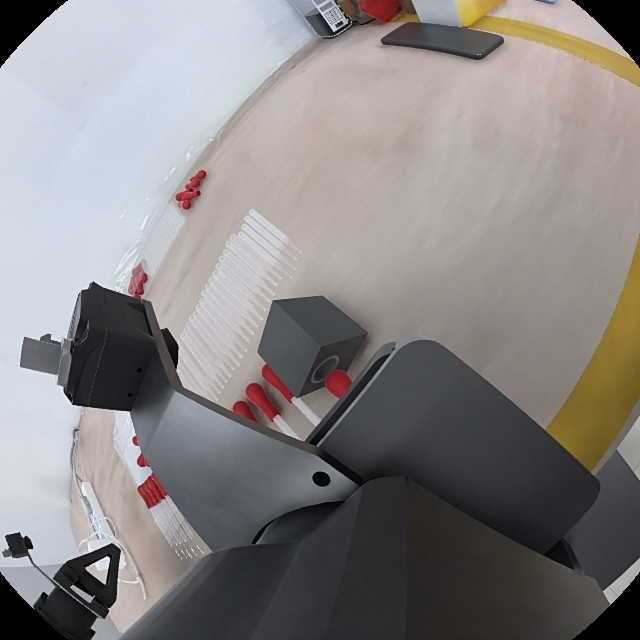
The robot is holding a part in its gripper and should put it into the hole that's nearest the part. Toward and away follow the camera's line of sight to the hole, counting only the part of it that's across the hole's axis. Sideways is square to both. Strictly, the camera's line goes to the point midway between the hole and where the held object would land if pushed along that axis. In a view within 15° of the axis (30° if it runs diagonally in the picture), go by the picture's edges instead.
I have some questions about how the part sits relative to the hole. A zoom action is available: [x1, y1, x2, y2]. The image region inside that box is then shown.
[290, 340, 390, 440]
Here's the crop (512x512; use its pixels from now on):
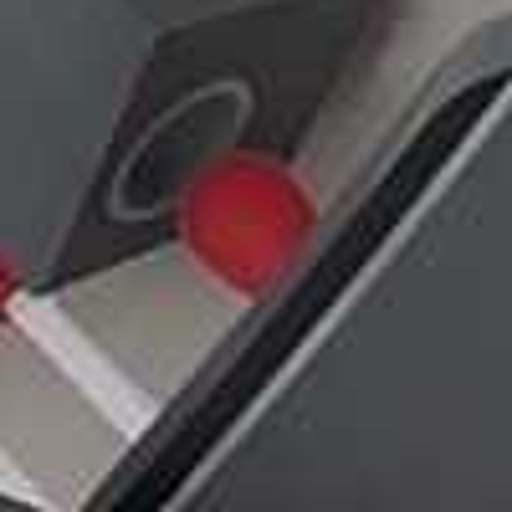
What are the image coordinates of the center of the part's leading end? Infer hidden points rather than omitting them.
(202, 175)
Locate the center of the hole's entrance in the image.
(181, 152)
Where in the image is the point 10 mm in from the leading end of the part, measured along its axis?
(255, 228)
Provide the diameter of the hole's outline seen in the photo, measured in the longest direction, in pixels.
156
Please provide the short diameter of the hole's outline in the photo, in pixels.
61
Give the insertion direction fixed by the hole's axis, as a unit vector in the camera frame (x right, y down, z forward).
[-0.64, -0.57, 0.51]
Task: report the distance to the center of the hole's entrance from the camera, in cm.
16.8 cm
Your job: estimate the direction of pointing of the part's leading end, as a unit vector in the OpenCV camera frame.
[-0.60, -0.53, 0.60]
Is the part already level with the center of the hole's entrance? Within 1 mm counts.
Yes
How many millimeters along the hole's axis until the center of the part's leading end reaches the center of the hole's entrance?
1 mm
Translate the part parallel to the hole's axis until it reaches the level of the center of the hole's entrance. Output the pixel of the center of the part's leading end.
(197, 169)
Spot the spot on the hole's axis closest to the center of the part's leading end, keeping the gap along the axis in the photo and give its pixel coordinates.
(187, 157)
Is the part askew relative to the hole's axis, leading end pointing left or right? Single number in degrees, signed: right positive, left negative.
1
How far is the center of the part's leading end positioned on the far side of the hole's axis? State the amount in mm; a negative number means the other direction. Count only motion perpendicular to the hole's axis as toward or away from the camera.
7
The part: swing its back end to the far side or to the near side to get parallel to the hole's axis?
Far side
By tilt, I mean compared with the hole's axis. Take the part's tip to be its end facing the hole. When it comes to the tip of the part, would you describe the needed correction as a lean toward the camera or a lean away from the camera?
Toward
